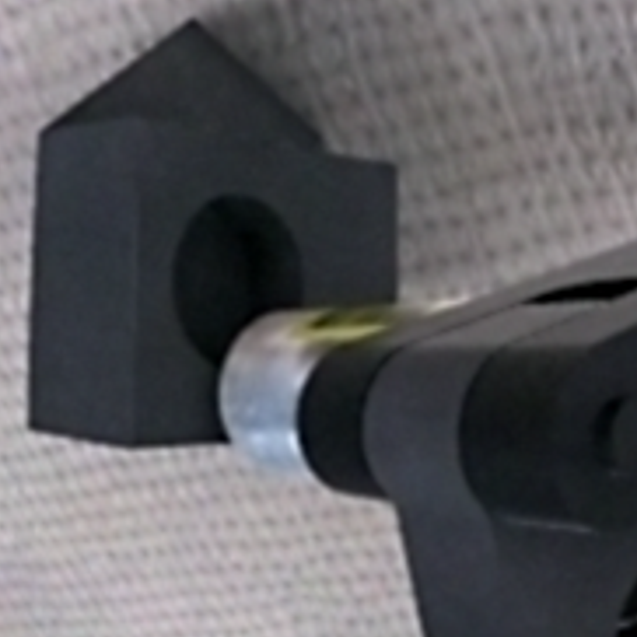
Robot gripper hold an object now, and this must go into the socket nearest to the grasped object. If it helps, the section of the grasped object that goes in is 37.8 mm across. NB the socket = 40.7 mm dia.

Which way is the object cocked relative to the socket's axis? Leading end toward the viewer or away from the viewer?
away

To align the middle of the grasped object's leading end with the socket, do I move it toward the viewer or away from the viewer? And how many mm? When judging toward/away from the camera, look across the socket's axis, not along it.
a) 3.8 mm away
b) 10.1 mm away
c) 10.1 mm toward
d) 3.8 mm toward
c

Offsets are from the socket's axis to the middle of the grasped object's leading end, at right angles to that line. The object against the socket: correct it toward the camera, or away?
toward the camera
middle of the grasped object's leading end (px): [285, 393]
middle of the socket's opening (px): [241, 282]
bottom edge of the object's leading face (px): [286, 475]
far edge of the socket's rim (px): [303, 287]
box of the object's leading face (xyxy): [216, 311, 349, 474]
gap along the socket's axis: 4.7 mm
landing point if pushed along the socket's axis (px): [270, 392]
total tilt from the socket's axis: 9 deg
